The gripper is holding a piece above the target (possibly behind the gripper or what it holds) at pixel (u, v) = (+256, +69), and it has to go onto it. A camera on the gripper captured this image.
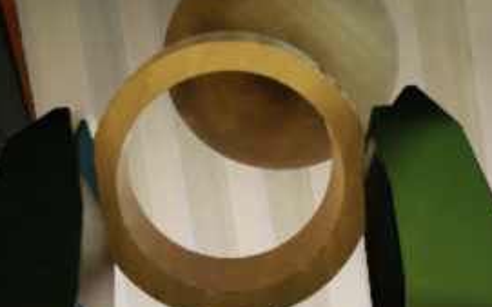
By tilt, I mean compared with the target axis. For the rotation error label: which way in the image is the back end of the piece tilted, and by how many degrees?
Right, 13°

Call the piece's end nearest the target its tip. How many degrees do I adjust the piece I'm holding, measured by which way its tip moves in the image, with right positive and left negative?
13°

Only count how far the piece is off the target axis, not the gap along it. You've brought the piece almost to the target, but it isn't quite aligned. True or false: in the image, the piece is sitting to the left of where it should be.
True

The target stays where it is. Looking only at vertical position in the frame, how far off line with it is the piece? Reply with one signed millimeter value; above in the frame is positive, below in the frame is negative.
-13.8 mm

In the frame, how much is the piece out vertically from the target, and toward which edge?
13.8 mm, toward the bottom edge
